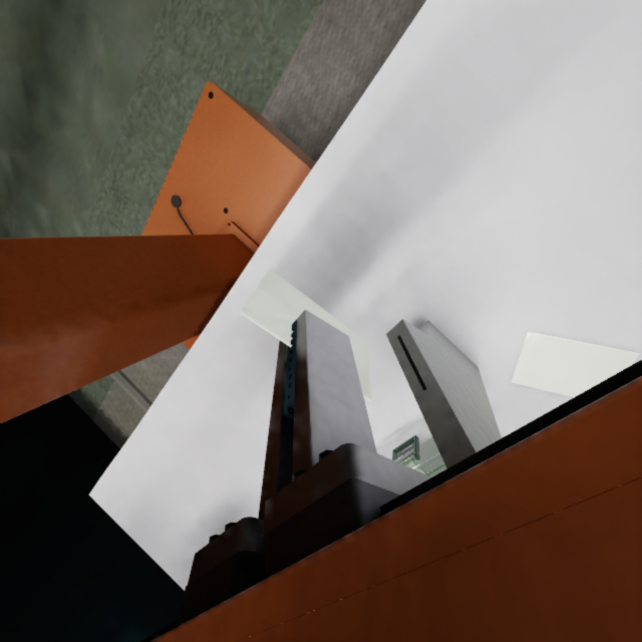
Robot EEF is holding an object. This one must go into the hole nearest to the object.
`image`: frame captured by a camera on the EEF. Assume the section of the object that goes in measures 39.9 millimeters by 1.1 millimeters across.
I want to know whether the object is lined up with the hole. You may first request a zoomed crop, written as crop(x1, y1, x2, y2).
crop(200, 220, 500, 520)
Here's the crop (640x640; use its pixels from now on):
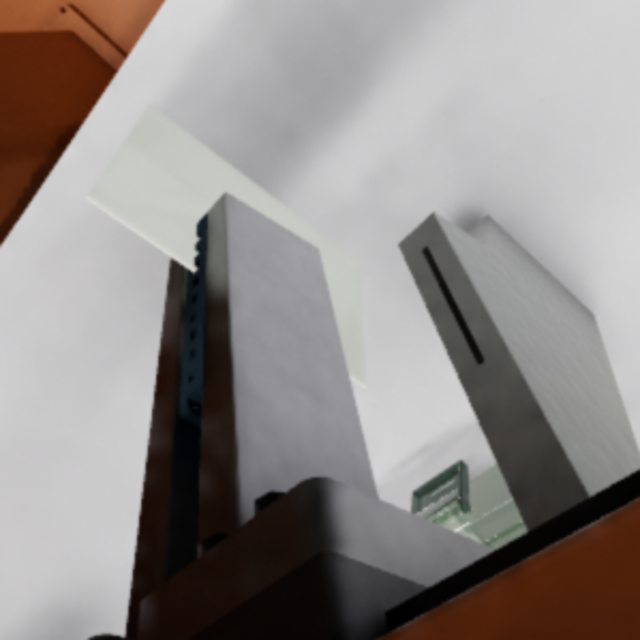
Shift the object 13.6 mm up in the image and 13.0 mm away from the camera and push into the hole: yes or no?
No. Tilt the object's tail end 8° down in the image and 13° towards the camera, pivoting on its leading end. Twist it 3° counterclockwise, as seen from its tail end. Then make that move, and guide it straight in.
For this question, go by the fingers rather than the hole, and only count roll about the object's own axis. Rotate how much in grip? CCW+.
+2°
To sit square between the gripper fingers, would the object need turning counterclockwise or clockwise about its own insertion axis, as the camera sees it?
Counterclockwise
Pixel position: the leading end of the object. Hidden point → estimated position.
[363, 319]
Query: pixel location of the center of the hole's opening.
[450, 300]
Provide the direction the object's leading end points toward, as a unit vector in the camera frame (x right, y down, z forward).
[0.78, 0.58, 0.24]
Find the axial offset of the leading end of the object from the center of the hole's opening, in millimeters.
32.9 mm
